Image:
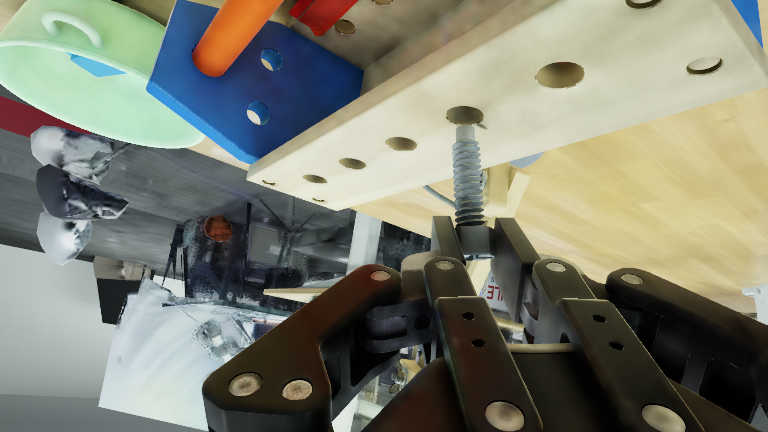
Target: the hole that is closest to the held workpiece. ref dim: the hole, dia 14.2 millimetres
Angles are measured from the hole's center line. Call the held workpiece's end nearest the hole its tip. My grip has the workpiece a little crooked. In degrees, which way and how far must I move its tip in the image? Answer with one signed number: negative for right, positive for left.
-8.2°

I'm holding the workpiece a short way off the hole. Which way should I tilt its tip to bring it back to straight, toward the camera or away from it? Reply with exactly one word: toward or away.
away

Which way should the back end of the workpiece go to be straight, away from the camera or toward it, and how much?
Toward the camera, 4.8 degrees.

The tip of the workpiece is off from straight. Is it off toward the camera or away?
toward

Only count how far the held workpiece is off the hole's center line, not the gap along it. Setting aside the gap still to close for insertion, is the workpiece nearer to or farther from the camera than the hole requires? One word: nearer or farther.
farther

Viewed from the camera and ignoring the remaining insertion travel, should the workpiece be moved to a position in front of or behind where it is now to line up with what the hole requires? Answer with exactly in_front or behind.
in_front
